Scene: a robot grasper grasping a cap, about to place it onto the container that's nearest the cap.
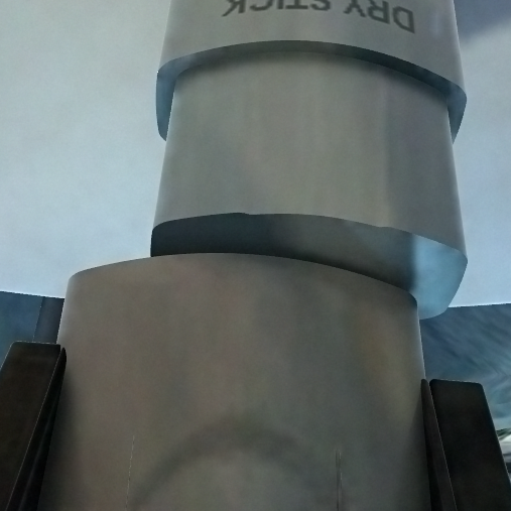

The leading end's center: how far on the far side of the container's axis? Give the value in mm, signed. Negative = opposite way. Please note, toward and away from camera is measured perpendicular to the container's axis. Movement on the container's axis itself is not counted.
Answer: 7.5

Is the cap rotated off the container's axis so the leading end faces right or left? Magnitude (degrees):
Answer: 1° left

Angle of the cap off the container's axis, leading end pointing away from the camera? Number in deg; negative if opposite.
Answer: 0
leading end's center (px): [239, 316]
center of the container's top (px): [303, 274]
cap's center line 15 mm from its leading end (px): [233, 426]
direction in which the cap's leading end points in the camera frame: [0.06, -0.74, 0.67]
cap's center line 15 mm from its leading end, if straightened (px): [231, 426]
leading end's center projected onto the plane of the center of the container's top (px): [241, 301]
